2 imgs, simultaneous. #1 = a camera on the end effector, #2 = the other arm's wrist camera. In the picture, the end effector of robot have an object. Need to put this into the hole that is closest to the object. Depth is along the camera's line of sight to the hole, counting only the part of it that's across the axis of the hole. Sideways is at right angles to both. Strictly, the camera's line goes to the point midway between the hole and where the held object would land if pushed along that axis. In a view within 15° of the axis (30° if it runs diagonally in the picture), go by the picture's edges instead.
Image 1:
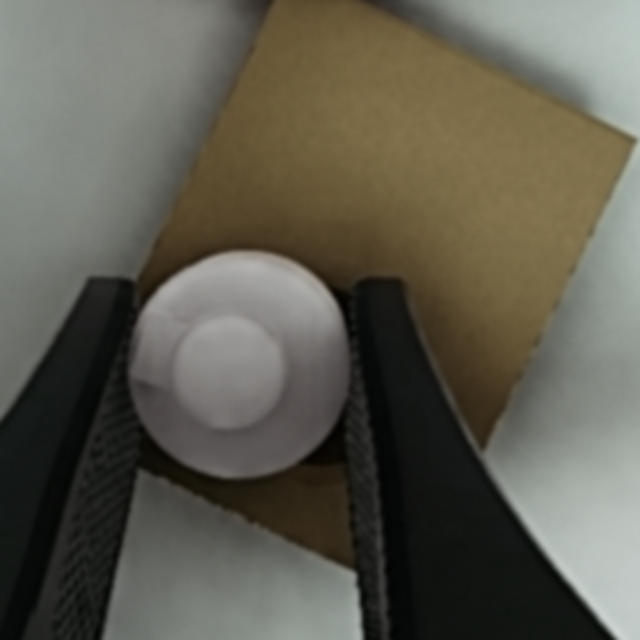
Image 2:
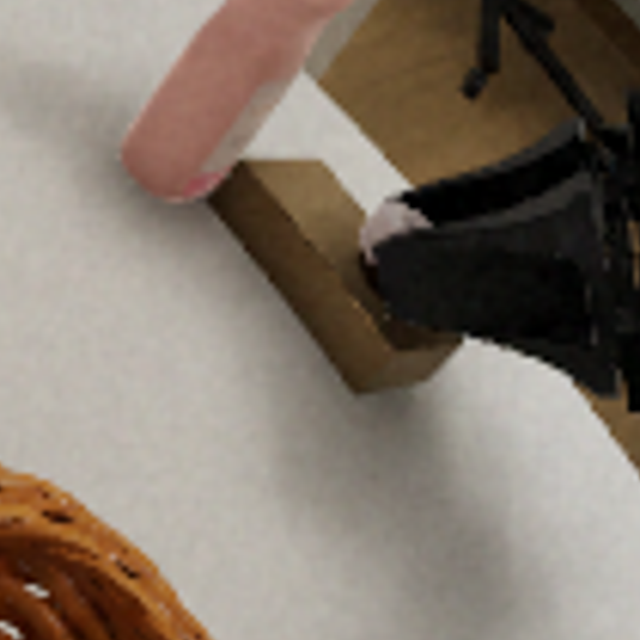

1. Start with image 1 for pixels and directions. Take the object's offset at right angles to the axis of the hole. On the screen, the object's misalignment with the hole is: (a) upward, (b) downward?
(a) upward

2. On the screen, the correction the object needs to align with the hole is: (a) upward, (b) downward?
(b) downward

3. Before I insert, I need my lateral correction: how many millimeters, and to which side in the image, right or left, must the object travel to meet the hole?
8.9 mm, right
